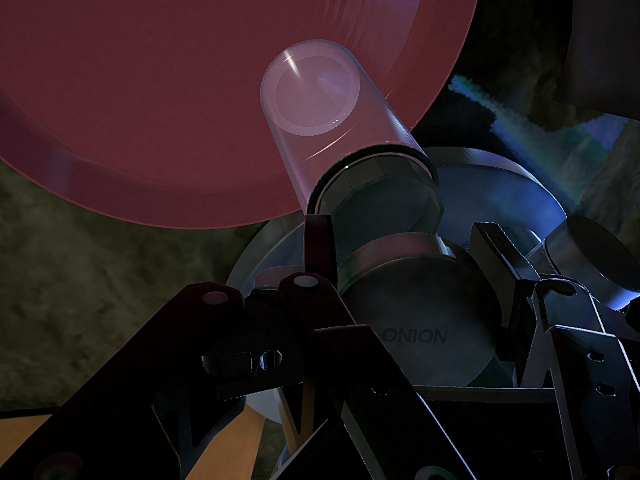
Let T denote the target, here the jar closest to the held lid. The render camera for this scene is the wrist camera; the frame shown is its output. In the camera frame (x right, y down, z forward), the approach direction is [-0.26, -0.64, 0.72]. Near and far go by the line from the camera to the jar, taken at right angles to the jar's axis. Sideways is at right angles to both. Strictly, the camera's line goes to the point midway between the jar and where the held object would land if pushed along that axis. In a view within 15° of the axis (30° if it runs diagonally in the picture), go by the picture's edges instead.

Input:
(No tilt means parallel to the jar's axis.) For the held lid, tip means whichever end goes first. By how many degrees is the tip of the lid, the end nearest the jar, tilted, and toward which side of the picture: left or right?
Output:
4° to the right
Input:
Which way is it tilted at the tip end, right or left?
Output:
right
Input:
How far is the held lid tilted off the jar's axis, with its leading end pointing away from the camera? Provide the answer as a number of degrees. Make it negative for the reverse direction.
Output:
+21
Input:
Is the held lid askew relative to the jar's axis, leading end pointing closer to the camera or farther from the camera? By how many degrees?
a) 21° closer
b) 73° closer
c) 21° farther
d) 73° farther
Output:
c
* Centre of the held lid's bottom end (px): (405, 308)
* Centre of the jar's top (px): (385, 224)
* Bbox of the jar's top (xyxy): [325, 173, 443, 270]
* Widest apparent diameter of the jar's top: 125 px
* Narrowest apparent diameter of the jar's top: 87 px
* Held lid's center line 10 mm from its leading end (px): (412, 328)
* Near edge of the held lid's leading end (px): (371, 240)
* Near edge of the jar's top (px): (363, 182)
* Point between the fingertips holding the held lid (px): (394, 249)
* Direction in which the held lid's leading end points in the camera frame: [-0.04, -0.41, 0.91]
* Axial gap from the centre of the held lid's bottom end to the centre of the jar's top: 0.0310 m
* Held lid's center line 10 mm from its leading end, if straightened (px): (419, 337)
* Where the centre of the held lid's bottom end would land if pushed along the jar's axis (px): (367, 233)
